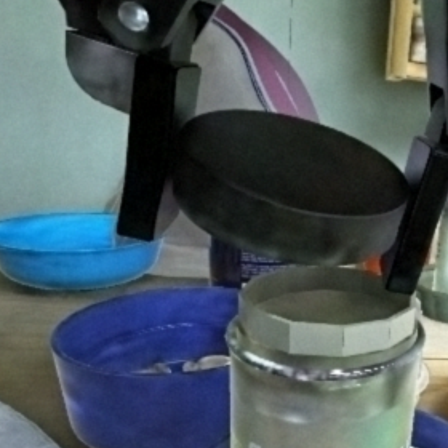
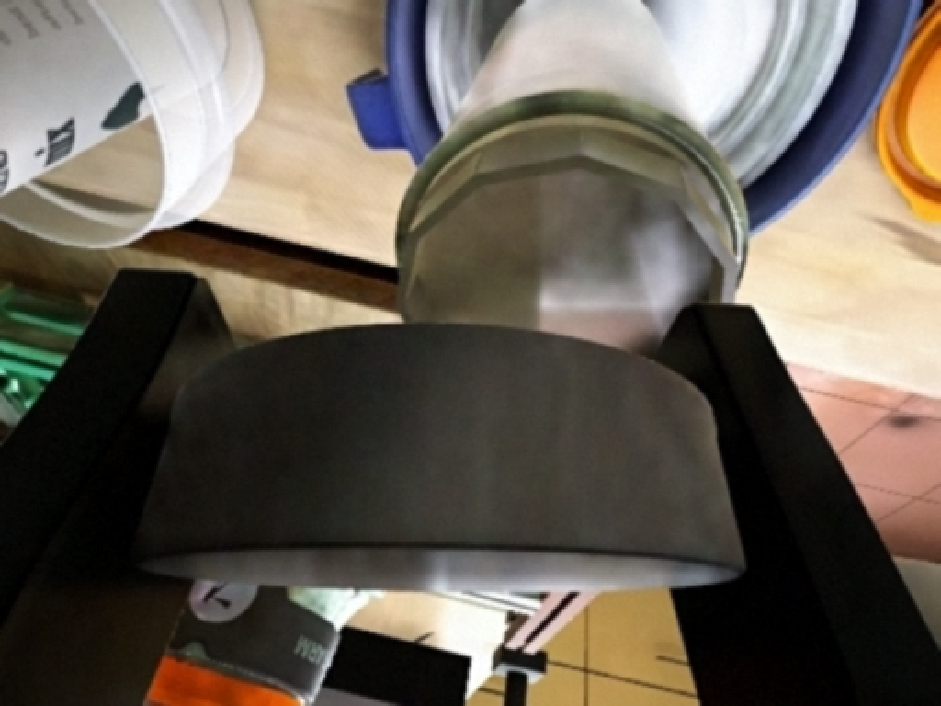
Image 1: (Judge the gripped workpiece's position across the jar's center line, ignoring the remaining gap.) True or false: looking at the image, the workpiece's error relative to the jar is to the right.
False
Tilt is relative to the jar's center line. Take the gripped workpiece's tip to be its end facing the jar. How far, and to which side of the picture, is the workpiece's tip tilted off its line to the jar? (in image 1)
10° to the left
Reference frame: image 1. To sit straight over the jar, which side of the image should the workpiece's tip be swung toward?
Right
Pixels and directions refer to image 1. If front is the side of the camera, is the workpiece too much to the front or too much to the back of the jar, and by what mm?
Too much to the front, 0.9 mm.
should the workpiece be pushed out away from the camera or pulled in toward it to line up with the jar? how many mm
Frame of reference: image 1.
pushed out away from the camera, 0.9 mm
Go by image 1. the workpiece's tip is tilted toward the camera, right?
no
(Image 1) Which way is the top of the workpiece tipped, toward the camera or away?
toward
